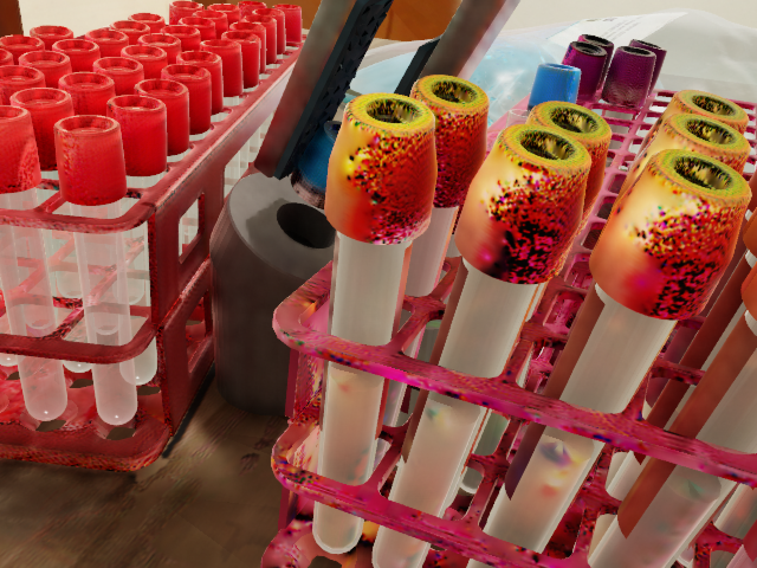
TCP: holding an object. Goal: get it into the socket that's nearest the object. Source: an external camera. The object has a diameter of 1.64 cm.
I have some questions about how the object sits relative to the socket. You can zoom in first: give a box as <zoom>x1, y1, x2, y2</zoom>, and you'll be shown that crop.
<zoom>240, 130, 370, 260</zoom>
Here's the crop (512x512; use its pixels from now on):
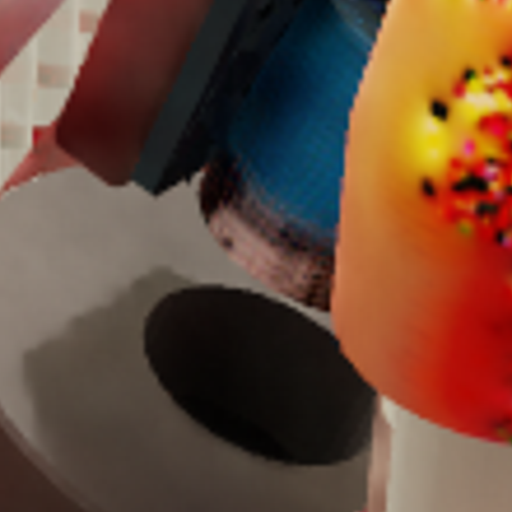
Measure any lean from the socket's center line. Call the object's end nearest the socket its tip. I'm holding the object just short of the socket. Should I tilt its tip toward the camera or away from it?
Away from the camera.
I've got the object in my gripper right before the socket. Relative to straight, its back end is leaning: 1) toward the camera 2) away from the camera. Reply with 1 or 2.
2
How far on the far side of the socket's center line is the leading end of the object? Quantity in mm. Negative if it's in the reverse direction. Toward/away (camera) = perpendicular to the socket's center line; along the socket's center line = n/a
-0.7
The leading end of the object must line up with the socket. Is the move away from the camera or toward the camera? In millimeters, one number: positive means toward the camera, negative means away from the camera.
-0.7
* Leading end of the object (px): [305, 240]
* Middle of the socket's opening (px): [263, 373]
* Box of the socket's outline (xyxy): [144, 285, 379, 466]
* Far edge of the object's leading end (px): [333, 189]
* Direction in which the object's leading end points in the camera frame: [-0.47, 0.69, 0.55]
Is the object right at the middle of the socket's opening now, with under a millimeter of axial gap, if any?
No
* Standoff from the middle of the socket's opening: 12.1 mm
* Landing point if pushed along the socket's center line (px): [237, 366]
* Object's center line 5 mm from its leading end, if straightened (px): [334, 185]
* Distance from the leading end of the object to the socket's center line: 2.0 mm
